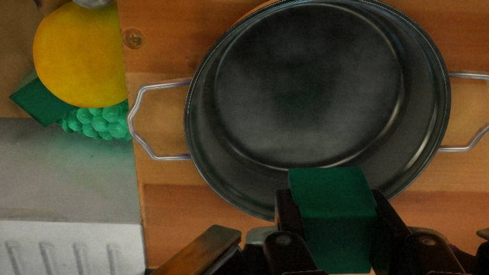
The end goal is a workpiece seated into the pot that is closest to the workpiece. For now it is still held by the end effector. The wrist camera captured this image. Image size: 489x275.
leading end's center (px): (322, 195)
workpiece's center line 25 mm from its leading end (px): (333, 239)
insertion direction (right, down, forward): [-0.01, -0.53, 0.85]
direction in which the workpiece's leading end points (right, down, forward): [-0.01, -0.53, 0.85]
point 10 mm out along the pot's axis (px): (320, 142)
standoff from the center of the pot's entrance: 0.0016 m
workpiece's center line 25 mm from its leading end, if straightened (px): (333, 239)
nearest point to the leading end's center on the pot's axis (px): (316, 130)
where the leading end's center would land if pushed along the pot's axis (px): (321, 192)
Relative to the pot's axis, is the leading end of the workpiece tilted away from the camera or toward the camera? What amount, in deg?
0°
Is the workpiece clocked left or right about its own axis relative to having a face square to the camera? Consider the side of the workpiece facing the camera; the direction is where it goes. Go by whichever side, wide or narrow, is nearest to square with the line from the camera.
right
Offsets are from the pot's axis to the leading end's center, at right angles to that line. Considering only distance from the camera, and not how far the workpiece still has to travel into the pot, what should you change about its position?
Move it closer to the camera
